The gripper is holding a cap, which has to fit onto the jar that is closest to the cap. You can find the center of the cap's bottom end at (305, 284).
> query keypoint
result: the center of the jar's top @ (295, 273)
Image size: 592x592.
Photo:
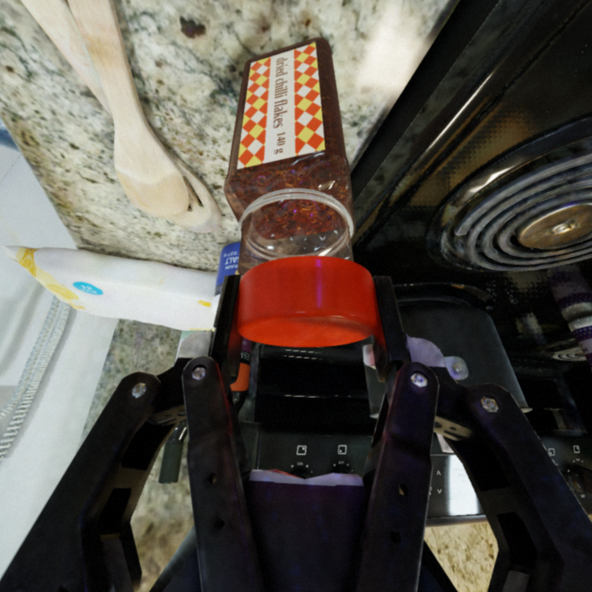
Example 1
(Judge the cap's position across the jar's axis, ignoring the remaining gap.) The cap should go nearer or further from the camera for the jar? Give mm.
Nearer, 2 mm.
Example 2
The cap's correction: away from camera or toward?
Toward the camera.
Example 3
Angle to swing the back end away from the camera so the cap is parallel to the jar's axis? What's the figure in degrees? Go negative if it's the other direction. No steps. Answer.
-4
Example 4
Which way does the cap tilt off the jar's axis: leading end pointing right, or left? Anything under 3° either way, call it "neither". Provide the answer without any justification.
neither
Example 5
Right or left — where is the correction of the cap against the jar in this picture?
Left
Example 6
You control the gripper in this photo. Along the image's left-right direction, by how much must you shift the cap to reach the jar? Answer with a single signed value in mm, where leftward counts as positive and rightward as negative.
+4 mm
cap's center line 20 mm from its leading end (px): (305, 330)
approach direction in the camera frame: [0.01, -0.86, 0.51]
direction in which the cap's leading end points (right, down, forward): [0.01, -0.90, 0.44]
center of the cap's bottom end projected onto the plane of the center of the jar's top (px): (304, 275)
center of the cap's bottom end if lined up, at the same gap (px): (295, 282)
